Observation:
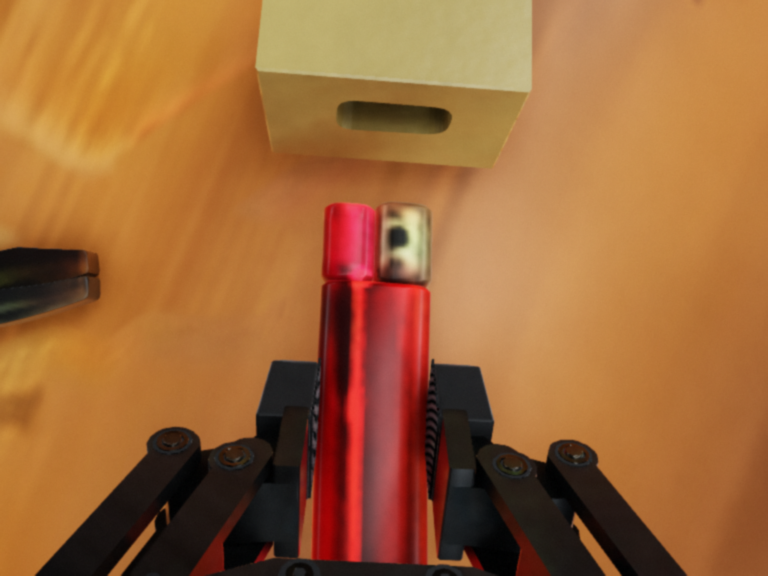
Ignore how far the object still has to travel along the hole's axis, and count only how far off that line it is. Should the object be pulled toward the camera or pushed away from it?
pulled
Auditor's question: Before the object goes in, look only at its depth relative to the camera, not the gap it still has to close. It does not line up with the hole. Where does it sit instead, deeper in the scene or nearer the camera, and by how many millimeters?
Deeper in the scene, 2.1 mm
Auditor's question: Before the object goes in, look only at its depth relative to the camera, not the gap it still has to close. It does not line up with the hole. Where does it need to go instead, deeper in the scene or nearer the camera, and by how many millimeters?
Nearer the camera, 2.1 mm
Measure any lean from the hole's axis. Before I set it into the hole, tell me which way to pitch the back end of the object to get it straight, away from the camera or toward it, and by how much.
Toward the camera by 5°
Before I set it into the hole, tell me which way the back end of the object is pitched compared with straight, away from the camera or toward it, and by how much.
Away from the camera by 5°
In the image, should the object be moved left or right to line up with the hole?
Right
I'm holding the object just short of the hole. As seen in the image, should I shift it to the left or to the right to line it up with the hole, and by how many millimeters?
To the right, 2.0 mm
